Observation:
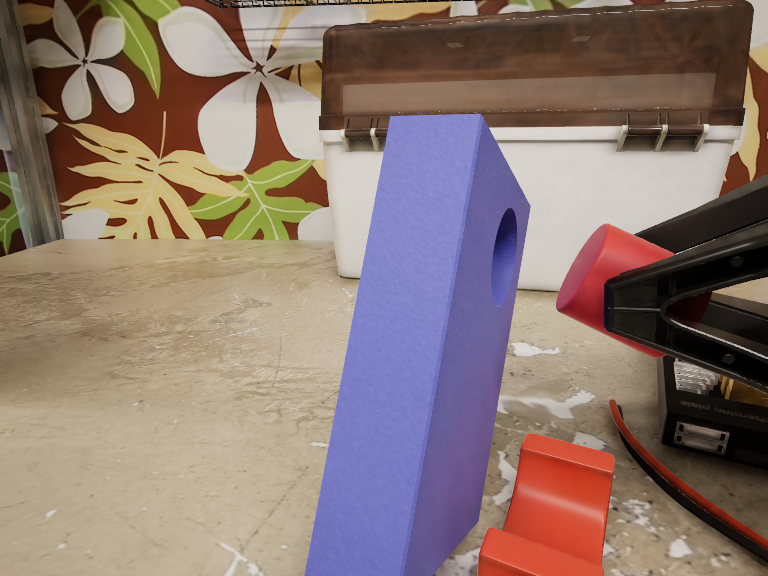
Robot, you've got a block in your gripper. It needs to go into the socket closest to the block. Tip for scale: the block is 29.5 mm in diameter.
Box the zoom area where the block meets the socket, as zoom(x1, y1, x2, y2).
zoom(390, 70, 730, 410)
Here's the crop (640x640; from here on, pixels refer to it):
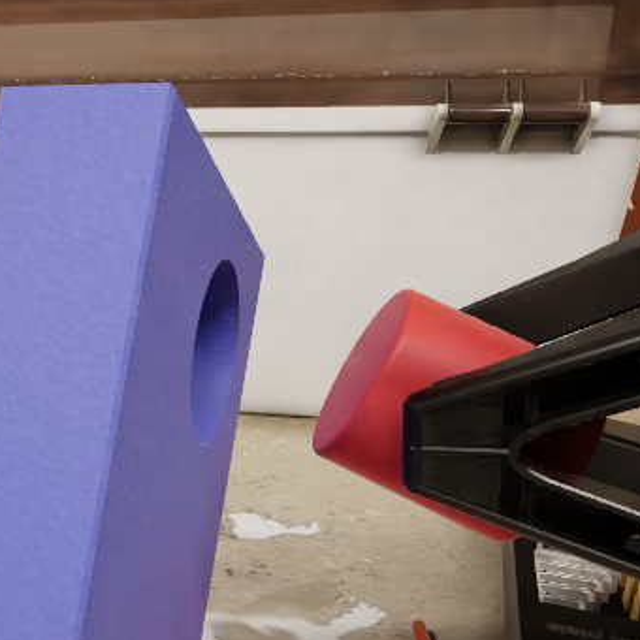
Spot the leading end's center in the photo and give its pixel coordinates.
(357, 370)
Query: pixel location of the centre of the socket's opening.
(216, 353)
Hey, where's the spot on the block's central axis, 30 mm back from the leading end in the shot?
(540, 457)
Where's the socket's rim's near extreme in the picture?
(193, 350)
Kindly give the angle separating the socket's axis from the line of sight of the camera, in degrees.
77°
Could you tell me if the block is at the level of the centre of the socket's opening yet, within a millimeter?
no
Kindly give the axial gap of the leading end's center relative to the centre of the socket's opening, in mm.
22.5 mm
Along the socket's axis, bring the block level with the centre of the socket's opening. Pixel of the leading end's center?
(215, 355)
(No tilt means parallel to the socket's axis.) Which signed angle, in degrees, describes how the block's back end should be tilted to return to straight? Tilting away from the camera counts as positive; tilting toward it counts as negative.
-16°
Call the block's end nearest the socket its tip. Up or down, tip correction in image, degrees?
Down 20°
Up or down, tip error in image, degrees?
Up 20°
